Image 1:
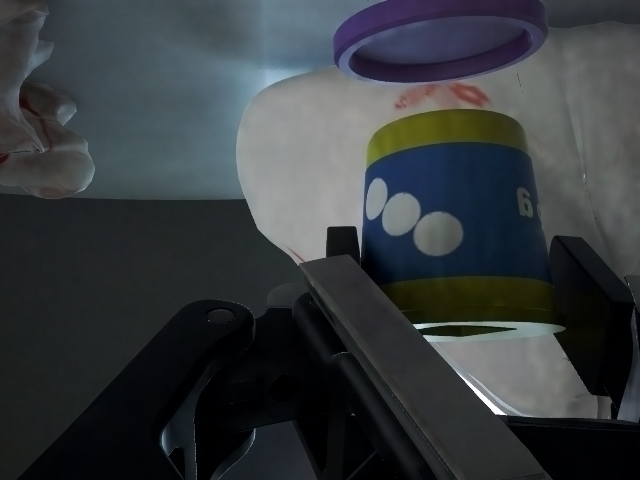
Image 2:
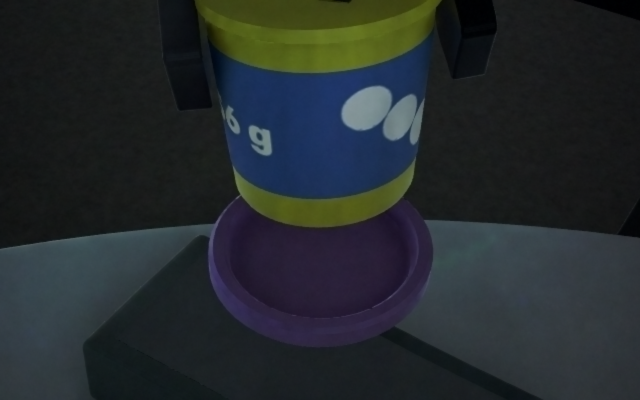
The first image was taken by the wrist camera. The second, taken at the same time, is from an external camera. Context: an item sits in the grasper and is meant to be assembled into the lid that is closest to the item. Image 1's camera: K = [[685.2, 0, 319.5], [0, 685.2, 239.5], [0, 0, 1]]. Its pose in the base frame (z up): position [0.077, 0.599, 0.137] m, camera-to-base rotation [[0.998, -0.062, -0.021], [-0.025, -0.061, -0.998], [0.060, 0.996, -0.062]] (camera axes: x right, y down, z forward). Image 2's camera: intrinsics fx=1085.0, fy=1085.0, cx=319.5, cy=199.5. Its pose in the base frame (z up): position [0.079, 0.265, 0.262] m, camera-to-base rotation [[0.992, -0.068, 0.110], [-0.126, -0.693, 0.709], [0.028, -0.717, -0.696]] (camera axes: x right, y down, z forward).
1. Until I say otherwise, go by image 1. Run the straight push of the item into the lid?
No. Swing the item's rear end 10° to the far side, pivoting on its leading end. Then slide it straight in.
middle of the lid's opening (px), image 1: [438, 54]
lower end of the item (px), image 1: [444, 139]
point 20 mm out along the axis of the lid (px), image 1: [444, 135]
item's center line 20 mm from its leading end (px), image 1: [449, 218]
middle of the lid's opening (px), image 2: [320, 242]
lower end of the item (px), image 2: [325, 177]
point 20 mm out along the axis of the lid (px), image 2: [323, 178]
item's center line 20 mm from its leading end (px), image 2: [321, 95]
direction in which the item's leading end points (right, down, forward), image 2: [0.04, 0.82, 0.57]
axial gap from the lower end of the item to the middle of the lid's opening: 20.9 mm
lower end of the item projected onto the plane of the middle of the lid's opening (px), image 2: [322, 244]
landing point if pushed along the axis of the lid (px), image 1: [438, 55]
